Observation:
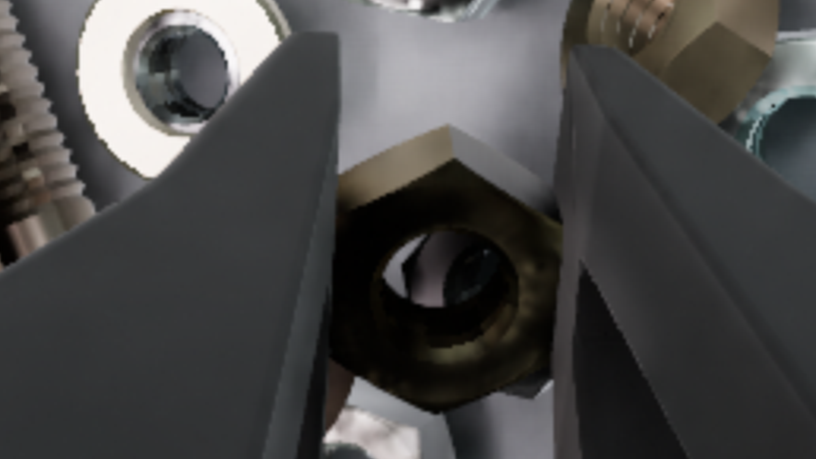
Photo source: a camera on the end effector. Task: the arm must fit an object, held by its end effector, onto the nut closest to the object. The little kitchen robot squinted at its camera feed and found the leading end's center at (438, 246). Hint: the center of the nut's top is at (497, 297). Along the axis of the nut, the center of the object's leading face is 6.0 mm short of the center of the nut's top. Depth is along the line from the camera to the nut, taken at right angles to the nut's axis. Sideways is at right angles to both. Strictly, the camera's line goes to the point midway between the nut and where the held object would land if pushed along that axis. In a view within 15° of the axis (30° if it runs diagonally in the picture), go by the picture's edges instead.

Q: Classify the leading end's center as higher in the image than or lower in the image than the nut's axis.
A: higher
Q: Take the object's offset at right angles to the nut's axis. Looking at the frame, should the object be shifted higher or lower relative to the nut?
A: Lower
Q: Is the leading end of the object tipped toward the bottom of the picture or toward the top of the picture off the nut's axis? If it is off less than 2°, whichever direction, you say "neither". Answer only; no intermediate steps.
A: up
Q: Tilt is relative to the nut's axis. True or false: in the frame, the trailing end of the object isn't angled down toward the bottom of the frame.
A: False
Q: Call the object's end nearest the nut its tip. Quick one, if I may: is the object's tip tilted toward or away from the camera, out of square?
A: Away
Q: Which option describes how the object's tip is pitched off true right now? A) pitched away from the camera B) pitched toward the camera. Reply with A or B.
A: A
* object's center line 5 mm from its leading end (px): (443, 279)
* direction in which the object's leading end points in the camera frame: [-0.11, -0.39, 0.91]
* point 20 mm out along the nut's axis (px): (385, 365)
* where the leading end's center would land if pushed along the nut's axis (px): (470, 230)
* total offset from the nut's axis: 4.7 mm
